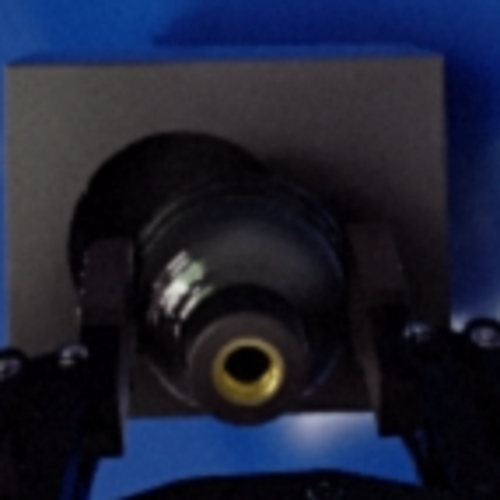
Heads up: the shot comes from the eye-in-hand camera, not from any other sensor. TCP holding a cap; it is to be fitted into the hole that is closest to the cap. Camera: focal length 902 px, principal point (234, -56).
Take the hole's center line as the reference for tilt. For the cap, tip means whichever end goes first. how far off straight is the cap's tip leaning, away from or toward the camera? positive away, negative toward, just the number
-9°
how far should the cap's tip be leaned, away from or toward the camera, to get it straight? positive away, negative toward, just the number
+9°
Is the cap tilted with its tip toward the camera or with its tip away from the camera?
It's tilted 9° with its tip toward the camera.
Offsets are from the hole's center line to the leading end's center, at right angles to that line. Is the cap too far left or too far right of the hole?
right
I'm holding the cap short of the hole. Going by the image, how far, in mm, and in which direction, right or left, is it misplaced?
11.1 mm, right
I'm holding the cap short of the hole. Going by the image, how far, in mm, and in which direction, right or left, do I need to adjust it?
11.1 mm, left
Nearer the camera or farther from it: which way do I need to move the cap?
Nearer the camera.
